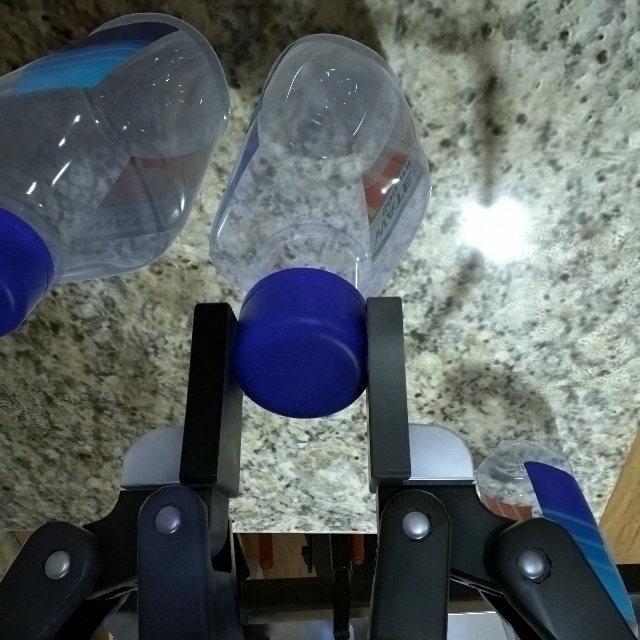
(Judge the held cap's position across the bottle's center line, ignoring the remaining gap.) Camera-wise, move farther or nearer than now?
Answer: Farther
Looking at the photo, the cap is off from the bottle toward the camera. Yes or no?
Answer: Yes
